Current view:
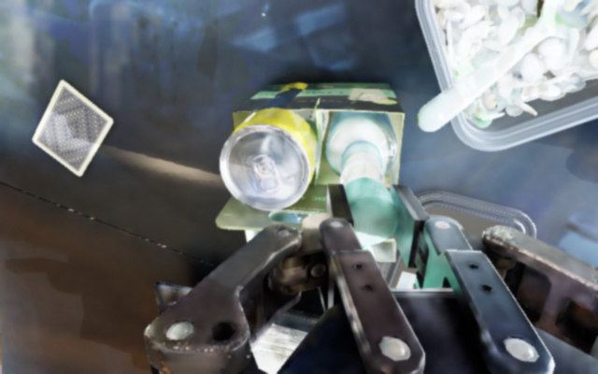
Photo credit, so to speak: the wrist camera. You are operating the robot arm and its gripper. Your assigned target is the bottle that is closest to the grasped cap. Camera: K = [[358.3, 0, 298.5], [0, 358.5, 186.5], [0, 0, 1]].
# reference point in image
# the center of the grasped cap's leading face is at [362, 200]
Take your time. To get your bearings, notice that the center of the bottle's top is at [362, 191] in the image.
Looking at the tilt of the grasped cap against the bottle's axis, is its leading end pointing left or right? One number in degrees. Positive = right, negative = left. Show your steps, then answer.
Leading end at [362, 200]
20 mm back along its center line: [370, 221]
If it were straight, that would be at [363, 221]
The difference has a component of 6.5 px right
At about 2.31 px/mm, that's 6.5 / 2.31 = 2.8 mm
Its tail end leans asin(2.8 / 20) = 8° that way, so its leading end points left
Final answer: -8
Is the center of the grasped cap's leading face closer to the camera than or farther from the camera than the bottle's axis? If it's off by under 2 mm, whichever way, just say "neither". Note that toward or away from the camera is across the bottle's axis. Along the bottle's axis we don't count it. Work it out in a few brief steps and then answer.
Leading end at [362, 200], bottle at [362, 191]
Gap along the axis ≈ 10.6 mm
Pushed straight on, it lands at [362, 191]
Its miss has a component of 0.5 px closer to the camera
Scale that way ≈ 1.74 px/mm
Offset = 0.5 / 1.74 = 0.3 mm
Final answer: neither
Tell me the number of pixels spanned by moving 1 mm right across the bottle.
2.0
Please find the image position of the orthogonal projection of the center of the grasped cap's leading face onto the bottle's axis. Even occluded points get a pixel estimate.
[363, 201]
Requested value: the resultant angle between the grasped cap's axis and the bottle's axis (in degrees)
8°
